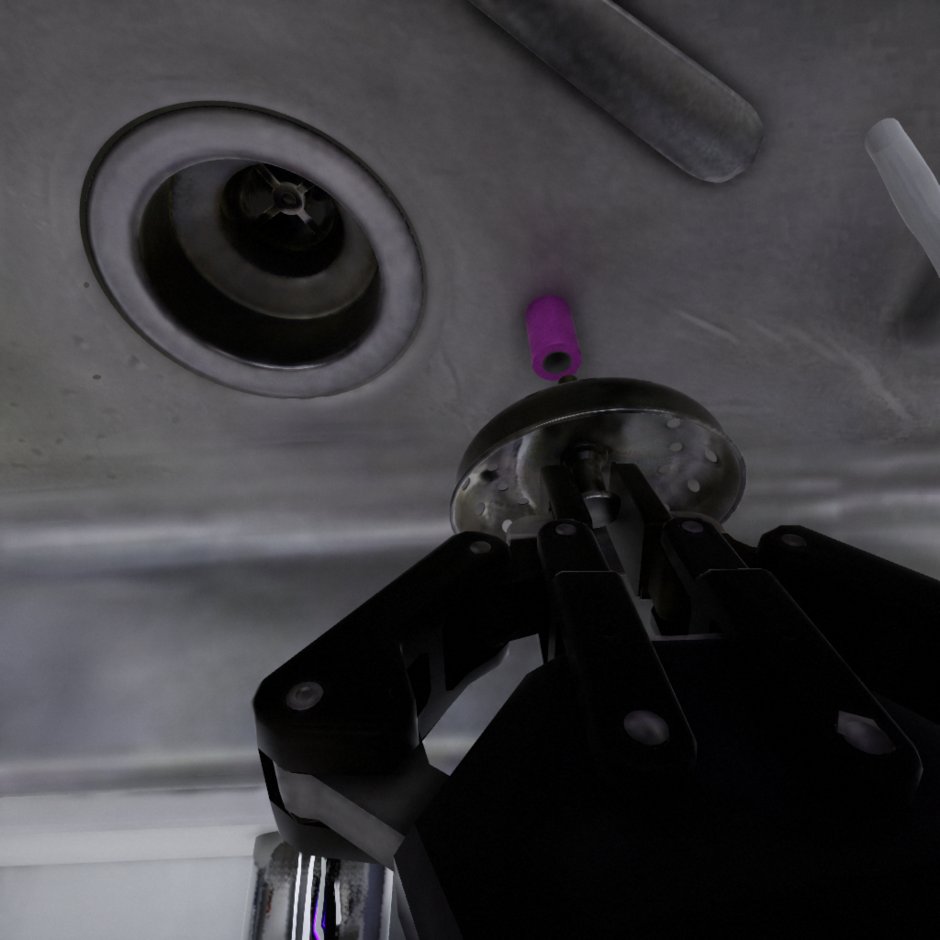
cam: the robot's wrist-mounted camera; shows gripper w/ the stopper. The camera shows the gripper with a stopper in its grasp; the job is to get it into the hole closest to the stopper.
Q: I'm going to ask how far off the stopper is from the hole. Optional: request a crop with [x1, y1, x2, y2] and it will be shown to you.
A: [480, 300, 640, 460]
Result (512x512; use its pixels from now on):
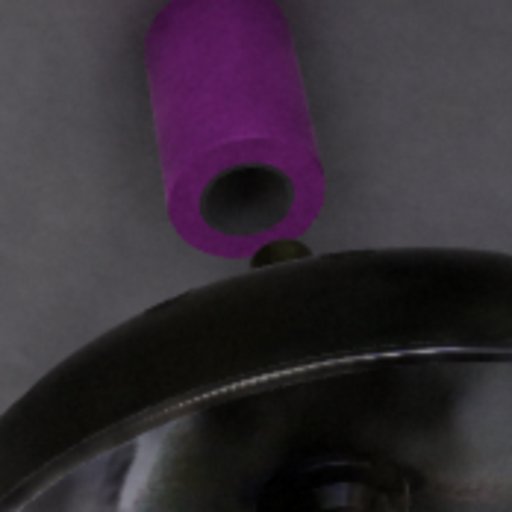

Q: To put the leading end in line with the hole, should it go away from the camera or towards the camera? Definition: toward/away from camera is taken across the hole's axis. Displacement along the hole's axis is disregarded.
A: away

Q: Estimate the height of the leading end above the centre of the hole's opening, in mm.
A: 13.5

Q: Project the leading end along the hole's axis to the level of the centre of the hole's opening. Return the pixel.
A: (262, 170)

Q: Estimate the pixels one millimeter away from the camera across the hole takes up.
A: 7.0

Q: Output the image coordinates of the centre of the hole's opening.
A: (246, 200)

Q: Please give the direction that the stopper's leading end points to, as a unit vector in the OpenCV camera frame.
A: [-0.04, -0.78, 0.63]

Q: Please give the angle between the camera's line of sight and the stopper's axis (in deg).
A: 44

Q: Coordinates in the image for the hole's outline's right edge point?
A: (288, 190)

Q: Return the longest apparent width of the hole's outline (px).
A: 84

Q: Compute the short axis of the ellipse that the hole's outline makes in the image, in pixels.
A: 62

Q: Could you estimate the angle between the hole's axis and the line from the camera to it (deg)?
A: 42

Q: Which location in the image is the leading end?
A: (280, 257)
